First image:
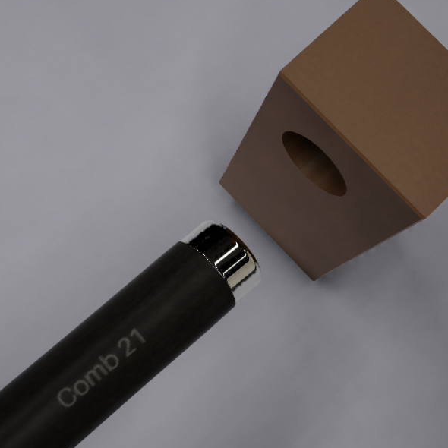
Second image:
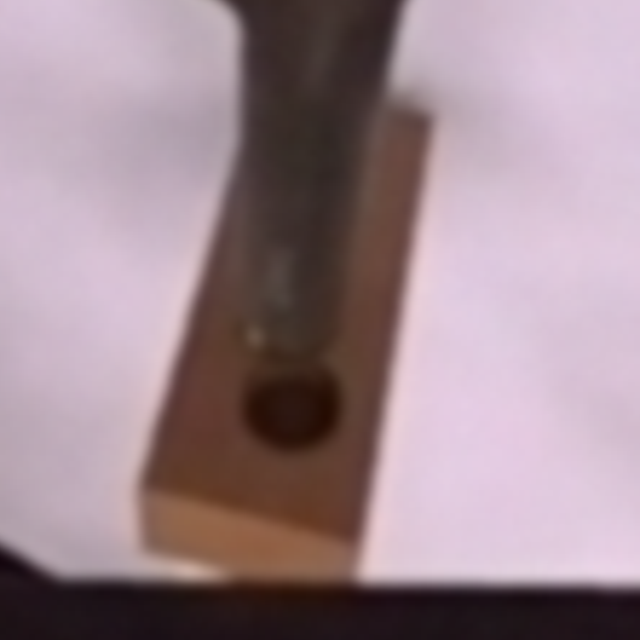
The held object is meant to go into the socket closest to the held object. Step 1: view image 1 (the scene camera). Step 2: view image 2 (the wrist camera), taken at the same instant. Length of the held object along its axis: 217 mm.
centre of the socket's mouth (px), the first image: [313, 163]
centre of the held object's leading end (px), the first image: [235, 248]
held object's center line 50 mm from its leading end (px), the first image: [63, 396]
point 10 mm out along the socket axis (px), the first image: [282, 193]
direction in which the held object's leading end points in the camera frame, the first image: [0.75, -0.61, 0.28]
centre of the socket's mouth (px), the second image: [291, 400]
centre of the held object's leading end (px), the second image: [288, 316]
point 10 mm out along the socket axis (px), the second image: [293, 375]
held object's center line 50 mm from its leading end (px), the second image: [303, 186]
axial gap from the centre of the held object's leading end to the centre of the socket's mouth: 26 mm
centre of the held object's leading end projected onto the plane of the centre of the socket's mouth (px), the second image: [283, 384]
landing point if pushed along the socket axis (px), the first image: [317, 173]
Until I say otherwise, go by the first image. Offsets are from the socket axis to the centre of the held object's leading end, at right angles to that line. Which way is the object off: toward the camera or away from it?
Away from the camera, 3 mm.
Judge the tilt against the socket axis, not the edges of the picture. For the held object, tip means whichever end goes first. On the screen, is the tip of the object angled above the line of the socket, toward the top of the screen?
No
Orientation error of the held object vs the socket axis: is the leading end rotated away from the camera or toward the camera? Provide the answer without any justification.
away
